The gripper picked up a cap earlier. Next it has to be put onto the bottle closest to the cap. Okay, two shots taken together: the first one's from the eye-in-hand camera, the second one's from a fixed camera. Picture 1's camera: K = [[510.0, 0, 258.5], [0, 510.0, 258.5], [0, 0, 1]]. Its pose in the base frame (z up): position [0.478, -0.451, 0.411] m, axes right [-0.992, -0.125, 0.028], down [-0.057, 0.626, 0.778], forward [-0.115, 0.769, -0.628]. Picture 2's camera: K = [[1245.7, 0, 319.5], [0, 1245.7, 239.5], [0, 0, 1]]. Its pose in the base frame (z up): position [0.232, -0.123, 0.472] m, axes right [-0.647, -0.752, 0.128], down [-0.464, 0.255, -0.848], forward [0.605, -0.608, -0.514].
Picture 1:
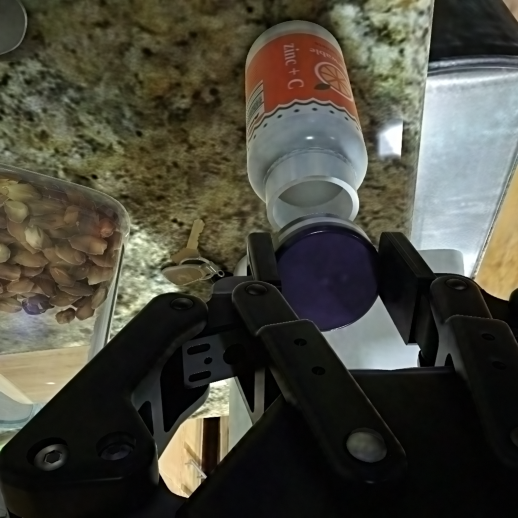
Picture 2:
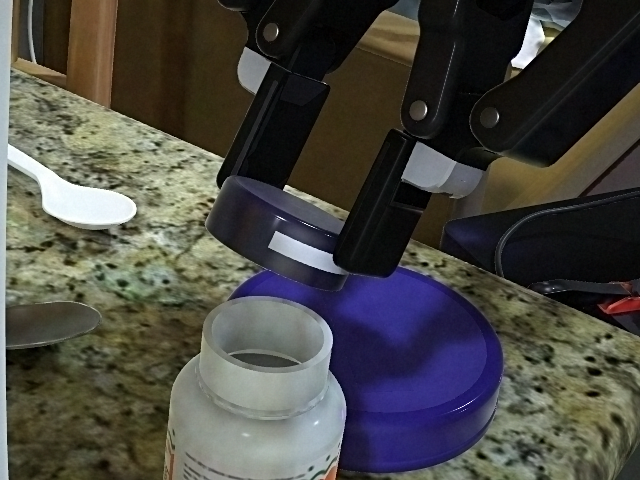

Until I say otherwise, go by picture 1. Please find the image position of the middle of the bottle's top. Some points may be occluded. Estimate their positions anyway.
(312, 210)
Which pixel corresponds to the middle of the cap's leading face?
(318, 264)
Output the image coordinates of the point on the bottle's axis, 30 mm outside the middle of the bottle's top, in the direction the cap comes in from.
(320, 271)
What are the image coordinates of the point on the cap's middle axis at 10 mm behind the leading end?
(323, 277)
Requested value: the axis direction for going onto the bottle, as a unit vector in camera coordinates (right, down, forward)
[-0.03, -0.78, 0.63]
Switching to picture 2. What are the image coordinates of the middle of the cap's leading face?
(273, 256)
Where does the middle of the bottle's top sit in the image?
(268, 332)
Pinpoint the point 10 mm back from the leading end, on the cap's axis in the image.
(289, 222)
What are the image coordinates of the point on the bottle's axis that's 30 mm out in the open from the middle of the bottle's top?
(280, 240)
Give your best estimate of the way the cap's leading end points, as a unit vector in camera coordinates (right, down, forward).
[-0.43, 0.89, 0.15]
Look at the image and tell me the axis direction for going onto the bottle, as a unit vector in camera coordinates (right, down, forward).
[-0.13, 0.85, 0.51]
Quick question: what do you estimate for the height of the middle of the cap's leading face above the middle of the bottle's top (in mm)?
26 mm
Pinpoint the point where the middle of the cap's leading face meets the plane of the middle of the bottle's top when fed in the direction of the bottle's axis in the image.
(262, 335)
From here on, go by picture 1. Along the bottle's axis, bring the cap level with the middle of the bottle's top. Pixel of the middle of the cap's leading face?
(312, 213)
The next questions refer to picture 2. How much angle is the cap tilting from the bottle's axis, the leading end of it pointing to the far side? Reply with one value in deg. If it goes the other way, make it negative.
-21
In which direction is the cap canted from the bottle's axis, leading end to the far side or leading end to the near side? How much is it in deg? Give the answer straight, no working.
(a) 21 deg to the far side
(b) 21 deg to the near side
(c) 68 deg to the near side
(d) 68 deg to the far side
b
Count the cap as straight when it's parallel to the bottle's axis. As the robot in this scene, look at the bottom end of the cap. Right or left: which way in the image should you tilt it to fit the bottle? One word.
right
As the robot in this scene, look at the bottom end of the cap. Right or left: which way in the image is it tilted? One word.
left
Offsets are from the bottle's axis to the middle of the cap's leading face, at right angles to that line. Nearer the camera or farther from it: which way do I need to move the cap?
Farther from it.
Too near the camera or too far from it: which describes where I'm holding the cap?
Too near the camera.
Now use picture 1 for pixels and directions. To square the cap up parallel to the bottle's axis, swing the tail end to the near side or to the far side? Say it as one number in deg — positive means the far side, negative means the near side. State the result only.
27
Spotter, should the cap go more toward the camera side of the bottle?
Yes
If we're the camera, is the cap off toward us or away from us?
away from us
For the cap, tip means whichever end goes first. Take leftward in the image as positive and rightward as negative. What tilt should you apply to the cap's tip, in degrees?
-5°
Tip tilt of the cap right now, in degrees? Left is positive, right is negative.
+5°
